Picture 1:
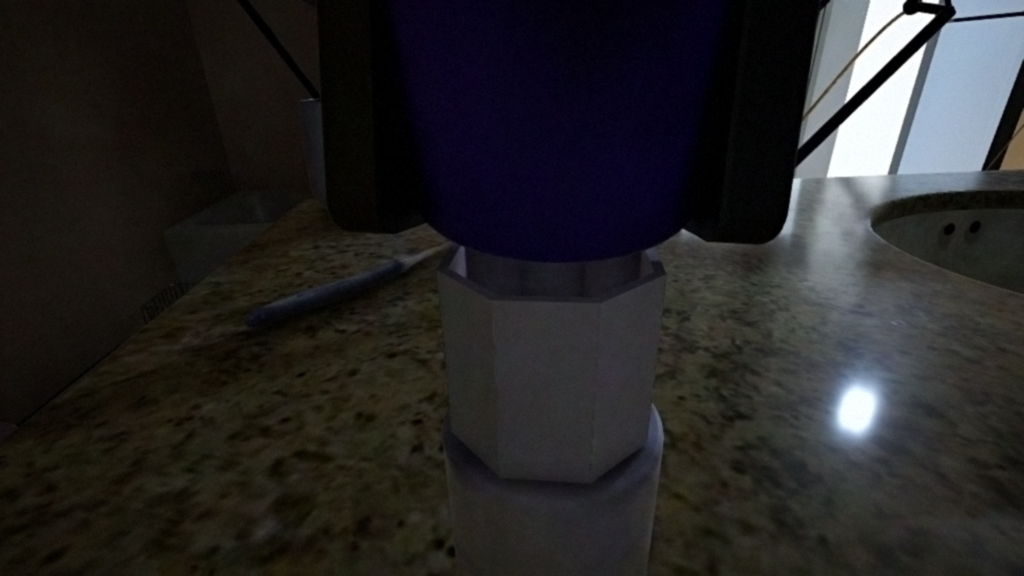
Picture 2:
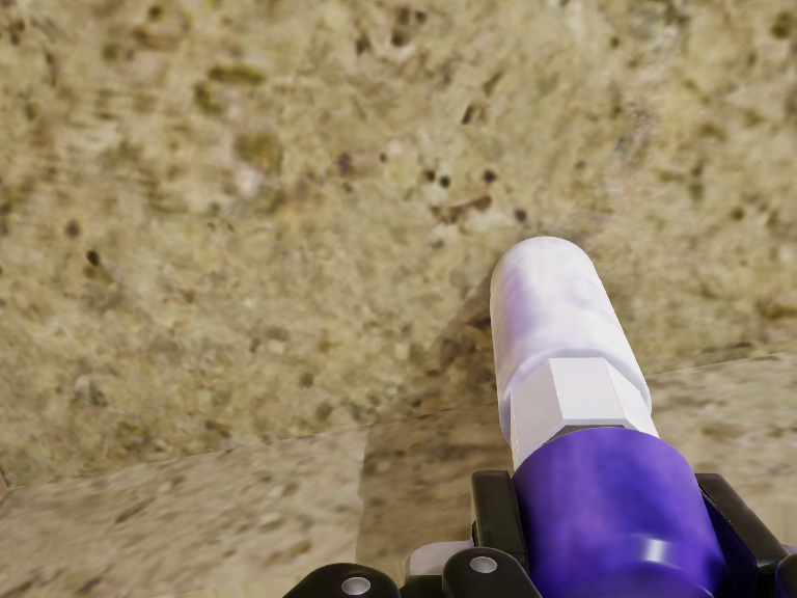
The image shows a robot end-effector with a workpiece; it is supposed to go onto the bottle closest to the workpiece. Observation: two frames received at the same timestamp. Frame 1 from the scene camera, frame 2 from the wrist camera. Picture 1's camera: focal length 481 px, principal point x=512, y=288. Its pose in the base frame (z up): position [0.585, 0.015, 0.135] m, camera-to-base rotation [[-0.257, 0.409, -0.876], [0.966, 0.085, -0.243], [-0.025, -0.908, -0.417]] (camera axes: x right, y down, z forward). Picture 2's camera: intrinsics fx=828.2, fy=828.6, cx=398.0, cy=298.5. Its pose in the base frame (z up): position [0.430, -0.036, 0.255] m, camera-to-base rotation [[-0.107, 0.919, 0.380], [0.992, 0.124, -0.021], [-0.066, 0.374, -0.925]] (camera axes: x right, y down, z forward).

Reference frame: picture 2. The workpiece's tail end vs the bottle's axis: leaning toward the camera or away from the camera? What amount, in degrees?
10° away

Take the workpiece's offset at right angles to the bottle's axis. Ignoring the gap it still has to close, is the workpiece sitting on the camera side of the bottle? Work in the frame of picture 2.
Yes

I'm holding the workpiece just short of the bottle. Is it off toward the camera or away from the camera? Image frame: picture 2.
It's off toward the camera.

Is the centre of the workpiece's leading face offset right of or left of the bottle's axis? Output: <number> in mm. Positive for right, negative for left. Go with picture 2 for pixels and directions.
0

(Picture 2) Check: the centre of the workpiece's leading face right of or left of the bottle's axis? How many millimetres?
0 mm
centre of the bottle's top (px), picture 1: x=551, y=254
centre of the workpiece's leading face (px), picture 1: x=552, y=200
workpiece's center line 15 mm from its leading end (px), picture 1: x=557, y=83
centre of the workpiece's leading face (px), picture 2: x=598, y=494
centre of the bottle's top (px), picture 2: x=592, y=481
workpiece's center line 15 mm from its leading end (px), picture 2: x=613, y=555
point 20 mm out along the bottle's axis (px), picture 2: x=608, y=545
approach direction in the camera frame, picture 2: [0.07, -0.37, 0.92]
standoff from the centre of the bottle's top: 7 mm
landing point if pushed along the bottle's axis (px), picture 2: x=592, y=473
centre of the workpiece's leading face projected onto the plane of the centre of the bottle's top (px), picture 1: x=552, y=249

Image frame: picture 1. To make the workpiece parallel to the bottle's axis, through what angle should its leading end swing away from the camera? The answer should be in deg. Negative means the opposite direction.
-10

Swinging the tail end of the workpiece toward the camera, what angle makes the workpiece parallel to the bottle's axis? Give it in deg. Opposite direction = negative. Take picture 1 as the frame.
-10
